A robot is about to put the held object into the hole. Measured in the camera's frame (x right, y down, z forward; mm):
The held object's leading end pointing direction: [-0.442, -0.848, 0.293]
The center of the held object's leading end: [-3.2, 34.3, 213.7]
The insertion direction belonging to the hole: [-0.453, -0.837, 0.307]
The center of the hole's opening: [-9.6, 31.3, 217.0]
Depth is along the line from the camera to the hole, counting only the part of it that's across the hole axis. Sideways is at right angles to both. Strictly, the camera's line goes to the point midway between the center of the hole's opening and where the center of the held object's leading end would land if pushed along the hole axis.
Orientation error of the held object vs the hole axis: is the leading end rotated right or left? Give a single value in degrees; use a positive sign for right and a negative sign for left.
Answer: 1
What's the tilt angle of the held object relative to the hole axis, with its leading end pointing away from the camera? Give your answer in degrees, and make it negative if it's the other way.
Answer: -1
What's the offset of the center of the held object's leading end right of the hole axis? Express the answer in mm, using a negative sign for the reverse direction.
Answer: 4.0
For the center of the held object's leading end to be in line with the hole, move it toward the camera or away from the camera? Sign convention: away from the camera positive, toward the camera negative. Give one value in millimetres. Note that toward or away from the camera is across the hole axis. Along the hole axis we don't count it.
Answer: 1.8
